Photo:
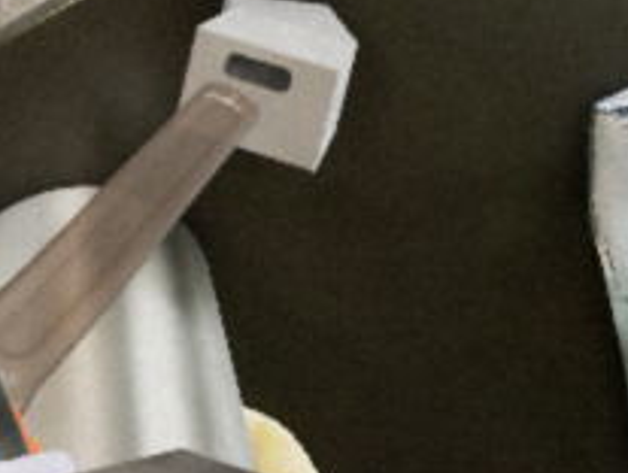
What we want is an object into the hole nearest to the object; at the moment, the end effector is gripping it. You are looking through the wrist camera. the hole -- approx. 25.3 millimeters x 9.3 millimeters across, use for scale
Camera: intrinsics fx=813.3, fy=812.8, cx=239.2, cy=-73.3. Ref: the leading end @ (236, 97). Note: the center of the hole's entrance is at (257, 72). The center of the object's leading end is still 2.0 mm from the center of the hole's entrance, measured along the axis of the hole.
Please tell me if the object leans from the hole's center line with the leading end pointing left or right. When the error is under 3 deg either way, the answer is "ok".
ok

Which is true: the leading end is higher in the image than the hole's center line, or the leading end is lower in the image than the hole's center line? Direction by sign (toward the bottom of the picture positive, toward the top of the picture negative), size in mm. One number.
9.2

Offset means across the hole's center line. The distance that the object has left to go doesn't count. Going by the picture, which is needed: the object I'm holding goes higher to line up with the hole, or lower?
higher

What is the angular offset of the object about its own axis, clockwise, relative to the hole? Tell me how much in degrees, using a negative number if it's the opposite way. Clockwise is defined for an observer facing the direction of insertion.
13

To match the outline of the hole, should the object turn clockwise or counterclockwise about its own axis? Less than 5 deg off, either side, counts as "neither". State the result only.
counterclockwise

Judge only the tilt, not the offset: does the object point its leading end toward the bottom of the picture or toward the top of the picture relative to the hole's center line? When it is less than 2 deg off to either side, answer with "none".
none
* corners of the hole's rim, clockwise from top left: (228, 50), (294, 70), (287, 95), (222, 74)
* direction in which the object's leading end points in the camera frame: [0.25, -0.07, 0.97]
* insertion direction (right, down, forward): [0.26, -0.05, 0.96]
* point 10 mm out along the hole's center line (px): (250, 78)
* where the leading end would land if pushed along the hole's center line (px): (238, 96)
